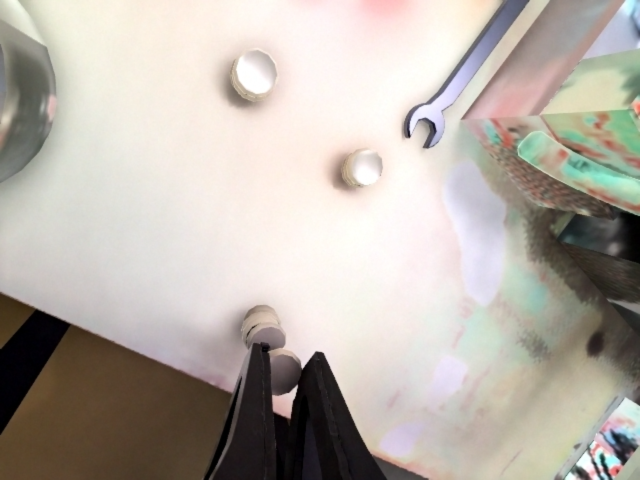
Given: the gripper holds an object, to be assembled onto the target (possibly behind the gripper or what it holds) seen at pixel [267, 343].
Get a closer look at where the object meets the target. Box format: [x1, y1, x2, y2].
[220, 300, 330, 410]
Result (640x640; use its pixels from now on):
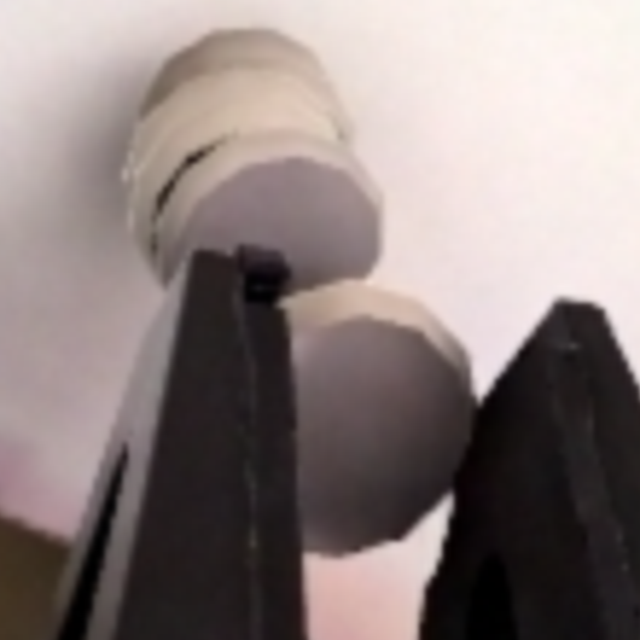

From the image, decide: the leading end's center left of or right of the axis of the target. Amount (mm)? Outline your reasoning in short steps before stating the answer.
Leading end at (339, 405), target at (278, 252)
Gap along the axis ≈ 18.4 mm
Pushed straight on, it lands at (280, 250)
Its miss has a component of 3.0 px right
Scale that way ≈ 14.82 px/mm
Offset = 3.0 / 14.82 = 0.2 mm
Answer: 0.2 mm right

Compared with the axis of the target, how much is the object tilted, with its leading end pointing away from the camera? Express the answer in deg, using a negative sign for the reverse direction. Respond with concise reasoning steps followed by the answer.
Leading end at (339, 405)
10 mm back along its center line: (370, 473)
If it were straight, that would be at (378, 507)
The difference has a component of 31.7 px toward the camera
At about 14.27 px/mm, that's 31.7 / 14.27 = 2.2 mm
Its back end leans asin(2.2 / 10) = 13° that way, so its leading end points away from the camera
Answer: +13
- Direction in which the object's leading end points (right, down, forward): [-0.29, -0.05, 0.96]
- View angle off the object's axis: 24°
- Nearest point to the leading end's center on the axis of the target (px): (336, 407)
